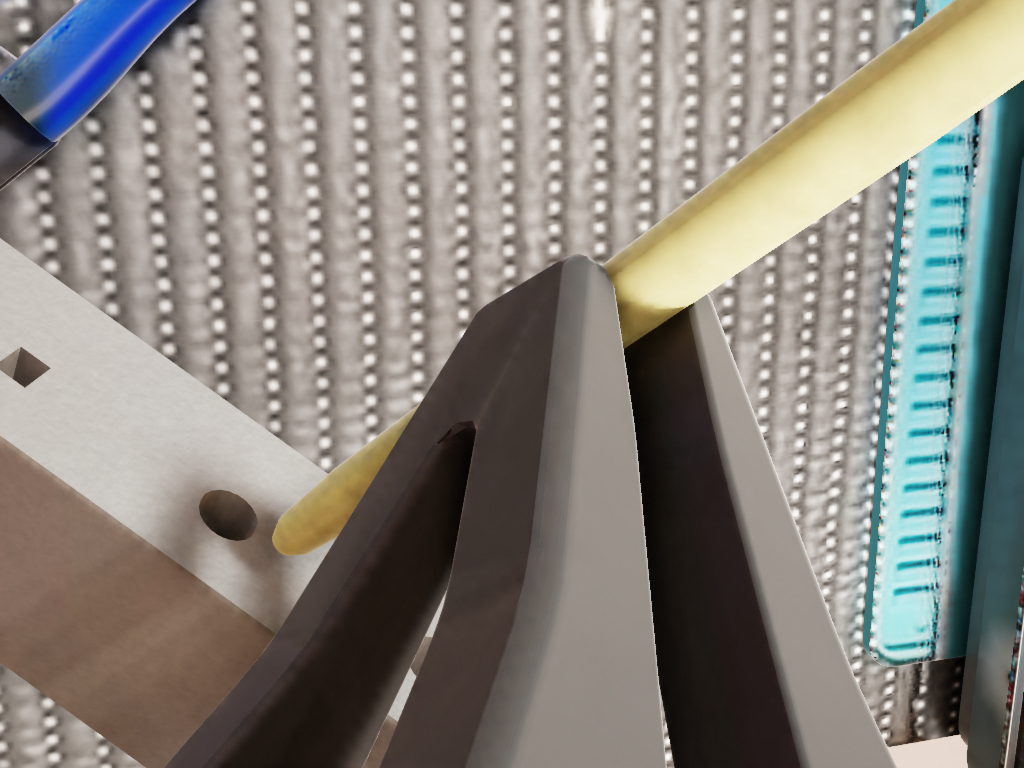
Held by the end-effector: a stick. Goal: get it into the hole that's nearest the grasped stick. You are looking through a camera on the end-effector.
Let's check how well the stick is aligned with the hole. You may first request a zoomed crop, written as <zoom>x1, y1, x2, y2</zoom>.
<zoom>150, 390, 470, 710</zoom>
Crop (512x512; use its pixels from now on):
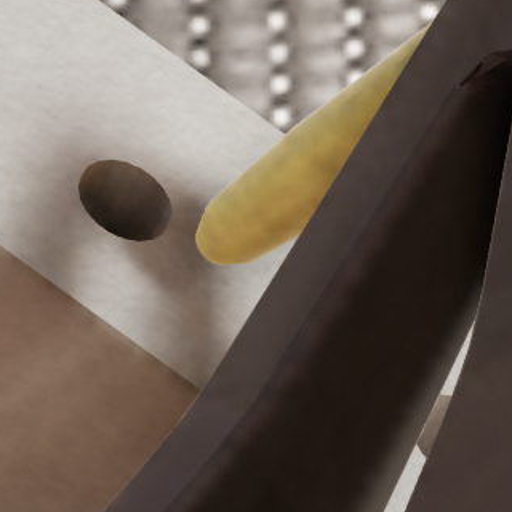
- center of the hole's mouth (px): (125, 199)
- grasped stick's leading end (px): (214, 244)
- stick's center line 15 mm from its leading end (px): (320, 168)
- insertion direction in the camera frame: [-0.44, 0.62, 0.65]
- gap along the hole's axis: 6.3 mm
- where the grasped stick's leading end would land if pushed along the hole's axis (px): (187, 290)
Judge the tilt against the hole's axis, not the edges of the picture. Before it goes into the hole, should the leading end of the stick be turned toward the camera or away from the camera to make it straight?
toward
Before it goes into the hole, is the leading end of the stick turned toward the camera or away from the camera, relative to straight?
away
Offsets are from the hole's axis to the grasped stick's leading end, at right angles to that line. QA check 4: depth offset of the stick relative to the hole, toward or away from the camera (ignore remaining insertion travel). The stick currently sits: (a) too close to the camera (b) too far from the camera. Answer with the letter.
a
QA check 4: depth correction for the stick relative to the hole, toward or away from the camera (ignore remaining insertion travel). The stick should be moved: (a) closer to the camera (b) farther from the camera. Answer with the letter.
b
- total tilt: 14 degrees
